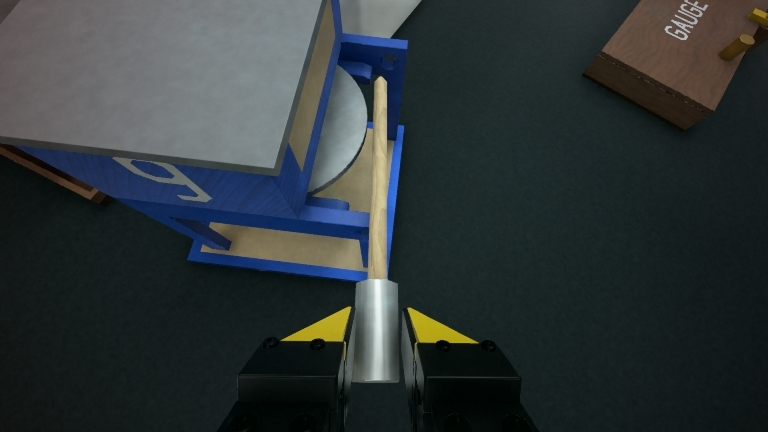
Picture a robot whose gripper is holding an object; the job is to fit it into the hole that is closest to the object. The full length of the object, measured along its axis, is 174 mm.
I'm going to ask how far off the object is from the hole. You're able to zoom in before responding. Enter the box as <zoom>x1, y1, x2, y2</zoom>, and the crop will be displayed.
<zoom>340, 20, 440, 120</zoom>
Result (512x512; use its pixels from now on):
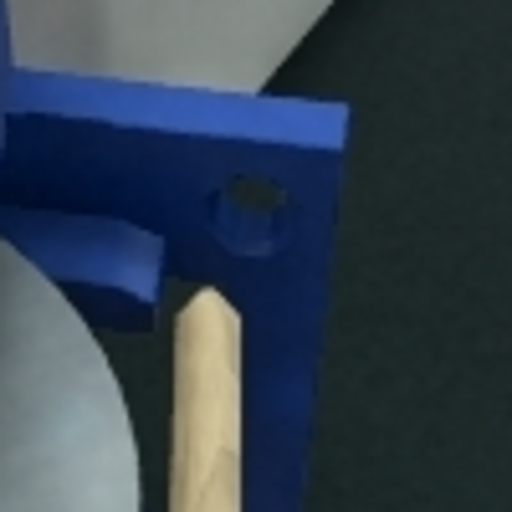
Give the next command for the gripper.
Swing the object's tail end 4.9 degrees to the left and 10.6 degrees further from the camera, pivoting on its leading end. Shift the object 3.9 mm to the right and 2.8 mm nearer to the camera. Then slide it straight in.
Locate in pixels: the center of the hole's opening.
x=252, y=217
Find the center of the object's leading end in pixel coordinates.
x=209, y=300
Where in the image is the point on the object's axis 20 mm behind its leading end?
x=207, y=403
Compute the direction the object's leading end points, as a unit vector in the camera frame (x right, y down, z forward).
[0.01, -0.86, 0.51]
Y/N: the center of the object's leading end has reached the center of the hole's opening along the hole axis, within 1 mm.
no
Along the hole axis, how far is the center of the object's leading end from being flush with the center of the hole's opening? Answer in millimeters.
12.2 mm
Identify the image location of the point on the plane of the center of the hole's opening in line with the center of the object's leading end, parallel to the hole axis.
x=220, y=229
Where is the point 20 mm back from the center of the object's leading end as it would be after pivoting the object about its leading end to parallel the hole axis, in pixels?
x=190, y=424
